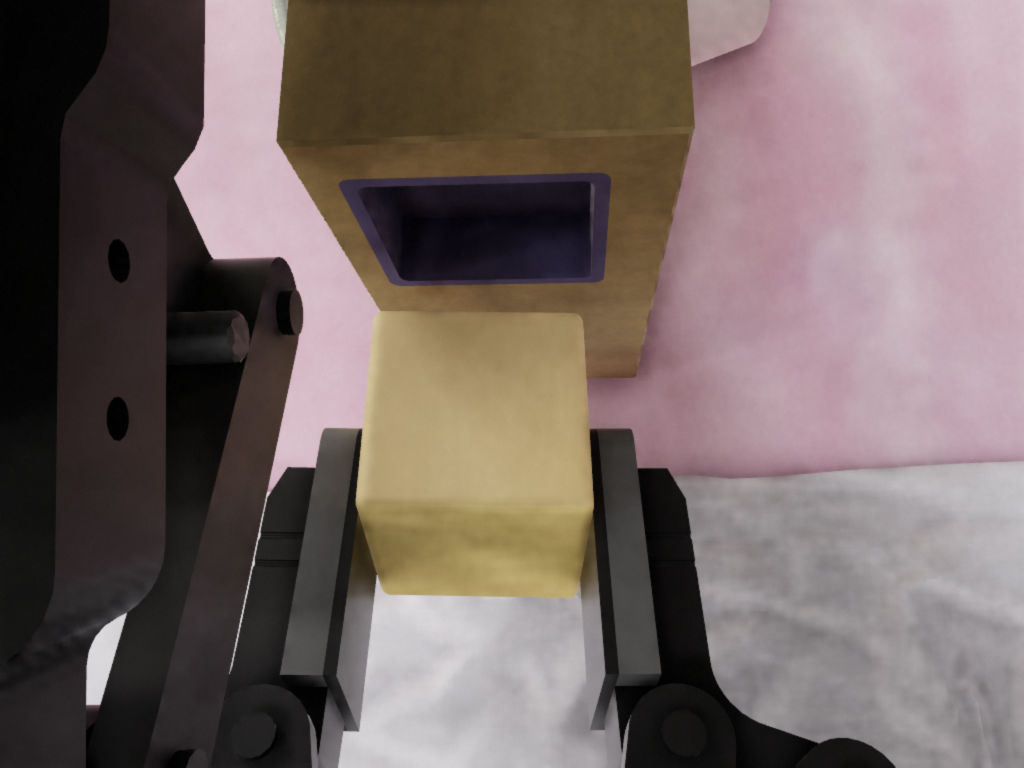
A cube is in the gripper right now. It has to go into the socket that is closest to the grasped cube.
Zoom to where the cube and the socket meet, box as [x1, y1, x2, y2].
[170, 160, 710, 700]
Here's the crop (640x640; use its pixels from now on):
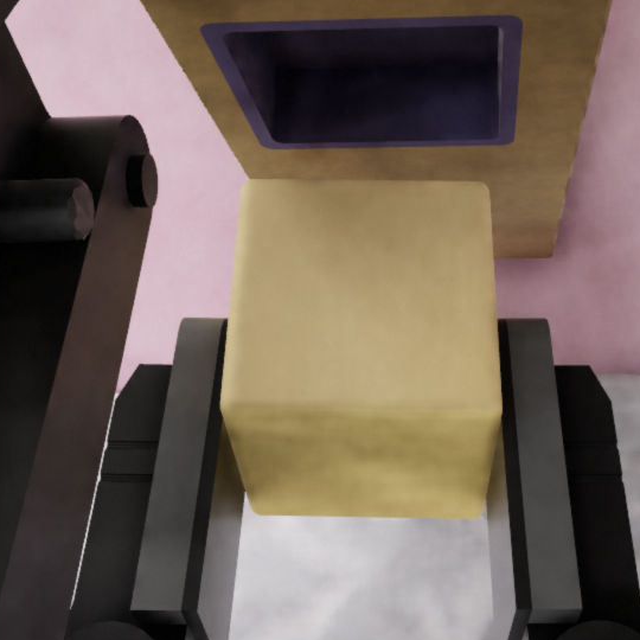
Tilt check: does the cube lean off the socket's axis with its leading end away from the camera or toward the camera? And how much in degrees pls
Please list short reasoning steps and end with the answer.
If it were straight, the cube would be seen about 73° from end-on
It's seen about 55° from end-on
Its rear end leans 73 - 55 = 18° toward the camera, so its leading end points away from the camera
=> Away, 18°
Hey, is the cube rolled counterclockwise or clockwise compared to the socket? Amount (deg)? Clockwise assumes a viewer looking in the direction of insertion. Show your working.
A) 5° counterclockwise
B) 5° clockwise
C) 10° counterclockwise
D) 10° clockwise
Across its leading end, its midline runs from (254, 247) to (481, 248)
Matched to the socket, that would run from (255, 252) to (481, 243)
So it's rolled about 5° clockwise
=> B
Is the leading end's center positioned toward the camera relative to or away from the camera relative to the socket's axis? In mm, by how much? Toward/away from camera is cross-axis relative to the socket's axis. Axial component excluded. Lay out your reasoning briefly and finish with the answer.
Leading end at (368, 248), socket at (375, 91)
Gap along the axis ≈ 16.3 mm
Pushed straight in, it lands at (369, 138)
Its miss has a component of 46.8 px away from the camera
Scale that way ≈ 3.01 px/mm
Offset = 46.8 / 3.01 = 15.5 mm
=> Away, 15.5 mm
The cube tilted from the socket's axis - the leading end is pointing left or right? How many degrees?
0°
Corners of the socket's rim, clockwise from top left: (219, 32), (504, 23), (499, 139), (275, 144)
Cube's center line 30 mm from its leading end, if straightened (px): (365, 468)
